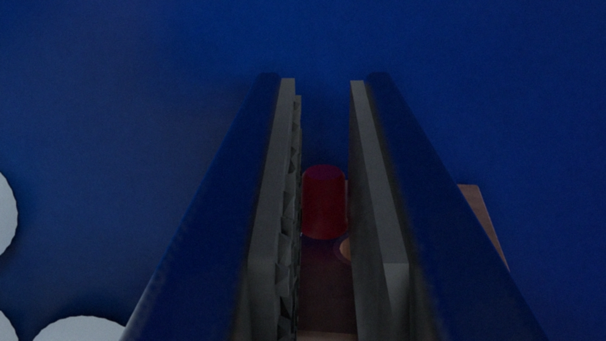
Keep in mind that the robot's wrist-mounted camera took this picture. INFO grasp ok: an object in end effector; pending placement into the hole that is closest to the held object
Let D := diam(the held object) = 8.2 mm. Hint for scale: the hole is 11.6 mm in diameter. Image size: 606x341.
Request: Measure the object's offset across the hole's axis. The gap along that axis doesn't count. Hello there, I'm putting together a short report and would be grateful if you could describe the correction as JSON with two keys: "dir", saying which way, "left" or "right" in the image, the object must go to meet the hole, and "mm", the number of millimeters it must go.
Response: {"dir": "right", "mm": 8.6}
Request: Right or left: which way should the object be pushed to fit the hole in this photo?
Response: It should be pushed to the right.
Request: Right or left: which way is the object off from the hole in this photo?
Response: It's off to the left.
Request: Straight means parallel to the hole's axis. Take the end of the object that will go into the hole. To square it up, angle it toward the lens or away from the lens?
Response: Toward the lens
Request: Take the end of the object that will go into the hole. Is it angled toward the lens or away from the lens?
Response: Away from the lens
